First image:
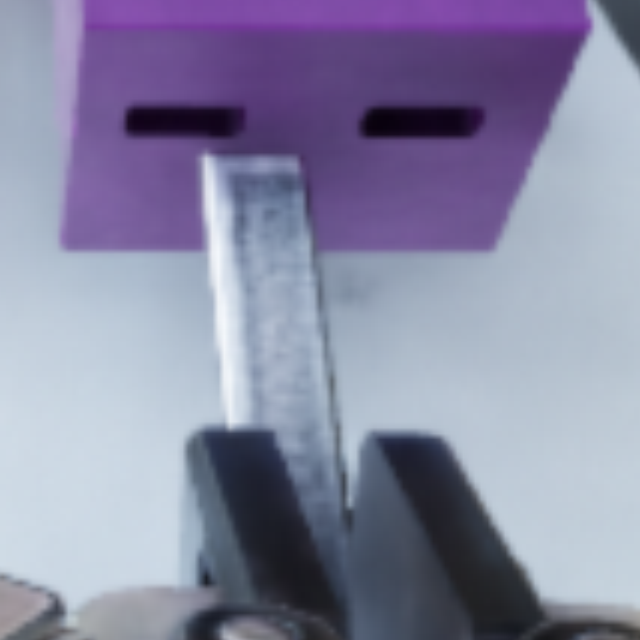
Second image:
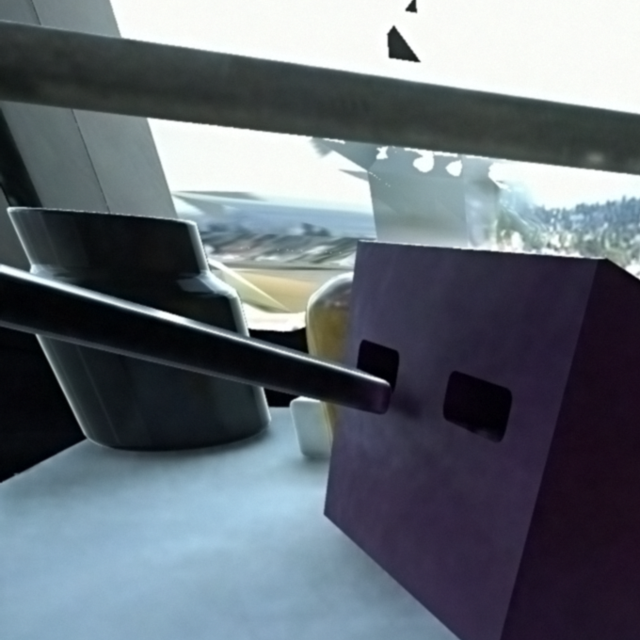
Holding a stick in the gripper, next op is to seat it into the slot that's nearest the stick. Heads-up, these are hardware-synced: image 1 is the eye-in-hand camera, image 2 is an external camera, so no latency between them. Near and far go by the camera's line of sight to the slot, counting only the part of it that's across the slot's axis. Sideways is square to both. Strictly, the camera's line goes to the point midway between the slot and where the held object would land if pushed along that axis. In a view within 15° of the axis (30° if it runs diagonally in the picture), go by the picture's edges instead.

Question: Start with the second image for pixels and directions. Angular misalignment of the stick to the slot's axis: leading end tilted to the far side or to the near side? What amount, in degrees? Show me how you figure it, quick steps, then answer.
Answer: If it were straight, the stick would be seen about 66° from end-on
It's seen about 66° from end-on
Its rear end leans 66 - 66 = 0°
So: 0 degrees
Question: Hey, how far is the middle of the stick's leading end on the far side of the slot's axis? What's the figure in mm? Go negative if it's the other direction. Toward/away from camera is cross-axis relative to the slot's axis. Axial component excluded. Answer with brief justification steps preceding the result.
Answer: The second image: leading end at [373, 392], slot at [376, 366]
The first image: leading end at [251, 160], slot at [184, 121]
Let g be the gap along the axis, d the offset away from the second image's camera, and s the offset downward in the second image
s ≈ 3.2 mm
In the second image it looks -0.1 mm out along the axis: 0.91 g + 0.4 d - 0.01 s = -0.1
In the first image it looks 6.4 mm across the axis (right is positive): -1.0 d - 0.08 s = 6.4
Solving: g = 2.9 mm, d = -6.7 mm
So: -6.7
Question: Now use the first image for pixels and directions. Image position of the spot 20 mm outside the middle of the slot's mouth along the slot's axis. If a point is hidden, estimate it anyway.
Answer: [197, 289]
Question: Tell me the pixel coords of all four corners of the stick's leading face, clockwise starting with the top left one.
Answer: [201, 148], [306, 149], [300, 171], [197, 171]
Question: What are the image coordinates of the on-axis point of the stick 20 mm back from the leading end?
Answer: [269, 327]
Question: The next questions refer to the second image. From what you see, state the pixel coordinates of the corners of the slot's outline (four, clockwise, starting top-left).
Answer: [360, 338], [400, 351], [393, 396], [355, 378]
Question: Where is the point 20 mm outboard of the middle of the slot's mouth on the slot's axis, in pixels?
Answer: [184, 313]
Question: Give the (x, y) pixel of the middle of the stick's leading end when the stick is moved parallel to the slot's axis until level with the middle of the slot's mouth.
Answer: [396, 397]
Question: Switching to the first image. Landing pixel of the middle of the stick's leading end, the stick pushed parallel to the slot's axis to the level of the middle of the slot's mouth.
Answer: [249, 137]
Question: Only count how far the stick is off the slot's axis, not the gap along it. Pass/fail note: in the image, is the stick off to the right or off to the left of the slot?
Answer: Off to the right
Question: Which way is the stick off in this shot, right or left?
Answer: It's off to the right.
